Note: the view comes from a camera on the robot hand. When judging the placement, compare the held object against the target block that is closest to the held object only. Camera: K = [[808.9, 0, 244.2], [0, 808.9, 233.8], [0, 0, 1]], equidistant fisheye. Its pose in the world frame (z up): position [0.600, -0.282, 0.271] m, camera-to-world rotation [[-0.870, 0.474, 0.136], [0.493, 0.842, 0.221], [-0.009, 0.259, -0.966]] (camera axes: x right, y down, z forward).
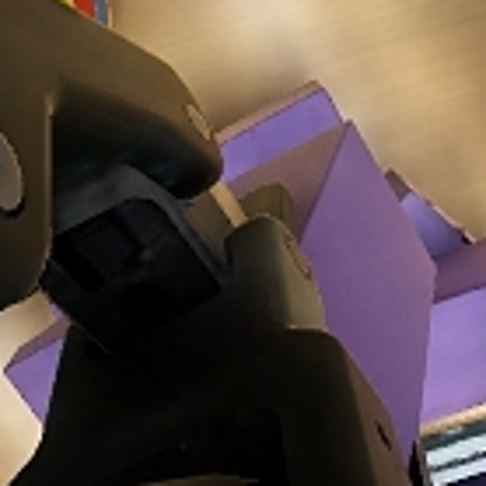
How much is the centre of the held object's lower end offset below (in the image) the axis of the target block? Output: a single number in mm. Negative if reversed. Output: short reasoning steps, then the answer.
Leading end at (243, 264), target block at (247, 196)
Gap along the axis ≈ 81.8 mm
Pushed straight on, it lands at (245, 187)
Its miss has a component of 8.6 px toward the top of the picture
Scale that way ≈ 3.11 px/mm
Offset = 8.6 / 3.11 = 2.8 mm
So: -2.8

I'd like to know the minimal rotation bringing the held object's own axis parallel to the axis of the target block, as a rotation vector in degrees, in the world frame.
[3, -18, 0]

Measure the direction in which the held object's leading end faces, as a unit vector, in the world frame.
[-0.31, -0.05, -0.95]

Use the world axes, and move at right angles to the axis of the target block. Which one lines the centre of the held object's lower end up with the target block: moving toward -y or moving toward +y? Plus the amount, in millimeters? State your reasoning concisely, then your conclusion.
Move to the right ≈ 0.6 mm, along [-0.87, 0.49, 0.00]
Move toward the bottom of the picture ≈ 2.8 mm, along [0.49, 0.87, 0.00]
y: 0.6 × 0.49 + 2.8 × 0.87 = 2.7 mm
So: 2.7 mm +y

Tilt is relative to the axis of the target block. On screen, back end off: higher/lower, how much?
Lower, 11°

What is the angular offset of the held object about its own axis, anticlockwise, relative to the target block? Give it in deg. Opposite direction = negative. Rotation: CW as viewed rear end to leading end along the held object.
2

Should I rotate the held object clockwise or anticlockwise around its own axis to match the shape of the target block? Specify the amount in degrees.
2° clockwise

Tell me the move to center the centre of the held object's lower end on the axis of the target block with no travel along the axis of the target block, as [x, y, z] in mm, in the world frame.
[0.8, 2.7, 0.0]

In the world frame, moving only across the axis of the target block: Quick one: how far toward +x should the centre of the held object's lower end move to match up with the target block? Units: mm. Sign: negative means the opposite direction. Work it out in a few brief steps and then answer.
Move to the right ≈ 0.6 mm, along [-0.87, 0.49, 0.00]
Move toward the bottom of the picture ≈ 2.8 mm, along [0.49, 0.87, 0.00]
x: 0.6 × -0.87 + 2.8 × 0.49 = 0.8 mm
So: 0.8

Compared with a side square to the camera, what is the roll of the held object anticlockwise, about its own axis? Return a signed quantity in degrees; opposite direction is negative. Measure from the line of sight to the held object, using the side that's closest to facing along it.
-33

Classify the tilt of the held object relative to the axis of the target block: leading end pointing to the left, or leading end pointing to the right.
right

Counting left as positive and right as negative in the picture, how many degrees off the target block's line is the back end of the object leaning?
14°

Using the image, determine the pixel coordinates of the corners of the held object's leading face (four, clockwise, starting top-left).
(72, 262), (351, 116), (437, 266), (157, 380)

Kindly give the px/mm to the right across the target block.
3.2

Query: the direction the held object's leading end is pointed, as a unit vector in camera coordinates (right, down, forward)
[0.25, -0.43, 0.87]

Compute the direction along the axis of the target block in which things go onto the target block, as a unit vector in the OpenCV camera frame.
[0.01, -0.26, 0.97]

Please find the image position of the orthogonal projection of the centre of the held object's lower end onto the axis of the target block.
(245, 276)
